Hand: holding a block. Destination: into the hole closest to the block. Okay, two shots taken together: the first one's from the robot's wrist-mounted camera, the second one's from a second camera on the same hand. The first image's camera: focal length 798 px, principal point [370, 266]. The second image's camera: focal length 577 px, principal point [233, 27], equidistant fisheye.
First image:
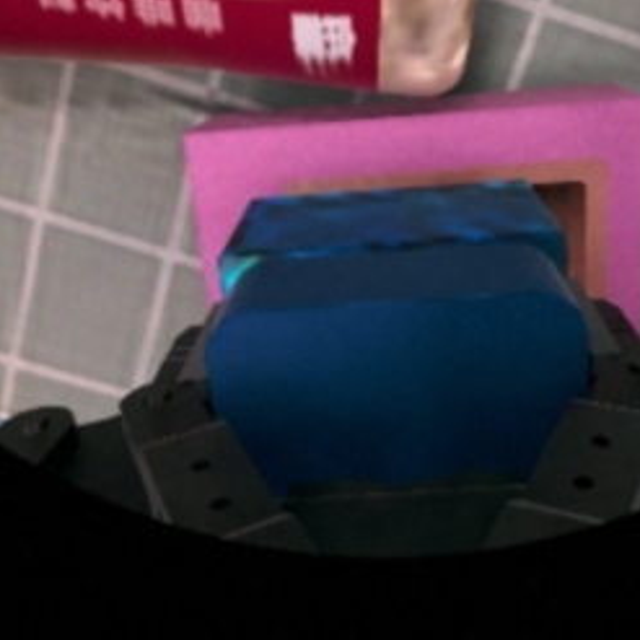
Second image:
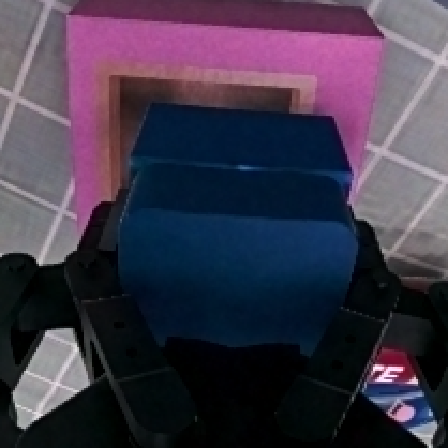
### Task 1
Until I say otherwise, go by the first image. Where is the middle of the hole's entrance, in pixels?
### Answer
[450, 321]
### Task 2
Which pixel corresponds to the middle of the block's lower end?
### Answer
[396, 316]
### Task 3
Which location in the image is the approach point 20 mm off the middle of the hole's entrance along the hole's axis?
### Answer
[456, 355]
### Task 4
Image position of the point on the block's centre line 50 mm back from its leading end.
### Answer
[402, 431]
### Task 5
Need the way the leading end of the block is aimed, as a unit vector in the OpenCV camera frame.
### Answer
[0.01, -0.35, 0.94]
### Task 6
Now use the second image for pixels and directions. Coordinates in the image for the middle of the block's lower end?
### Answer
[234, 188]
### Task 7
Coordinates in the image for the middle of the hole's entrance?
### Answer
[199, 164]
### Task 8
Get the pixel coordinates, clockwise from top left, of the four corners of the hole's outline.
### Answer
[108, 74], [301, 88], [279, 238], [112, 226]
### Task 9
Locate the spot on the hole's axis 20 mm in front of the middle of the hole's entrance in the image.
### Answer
[196, 195]
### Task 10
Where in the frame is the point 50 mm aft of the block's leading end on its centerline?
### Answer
[232, 279]
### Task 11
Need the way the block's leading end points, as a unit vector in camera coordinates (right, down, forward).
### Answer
[0.01, -0.27, 0.96]
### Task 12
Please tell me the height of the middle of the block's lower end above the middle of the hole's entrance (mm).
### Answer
6.9 mm
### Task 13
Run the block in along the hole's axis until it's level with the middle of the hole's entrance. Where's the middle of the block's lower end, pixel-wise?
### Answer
[234, 177]
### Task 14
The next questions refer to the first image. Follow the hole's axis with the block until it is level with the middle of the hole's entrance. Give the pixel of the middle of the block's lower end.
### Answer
[396, 306]
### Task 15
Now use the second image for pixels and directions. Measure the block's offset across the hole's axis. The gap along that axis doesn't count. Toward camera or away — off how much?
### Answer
5.2 mm away from the camera.
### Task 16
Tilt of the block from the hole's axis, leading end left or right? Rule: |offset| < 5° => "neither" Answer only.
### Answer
neither
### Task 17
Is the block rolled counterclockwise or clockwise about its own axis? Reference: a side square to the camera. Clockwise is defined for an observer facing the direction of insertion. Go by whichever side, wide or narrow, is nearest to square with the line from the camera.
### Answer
Clockwise
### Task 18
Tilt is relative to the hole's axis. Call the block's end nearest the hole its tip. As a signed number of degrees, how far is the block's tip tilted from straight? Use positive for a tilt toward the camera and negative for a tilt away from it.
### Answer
-3°
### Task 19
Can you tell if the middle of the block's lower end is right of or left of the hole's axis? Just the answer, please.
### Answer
Right
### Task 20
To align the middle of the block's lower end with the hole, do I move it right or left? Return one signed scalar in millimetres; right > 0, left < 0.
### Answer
-13.0
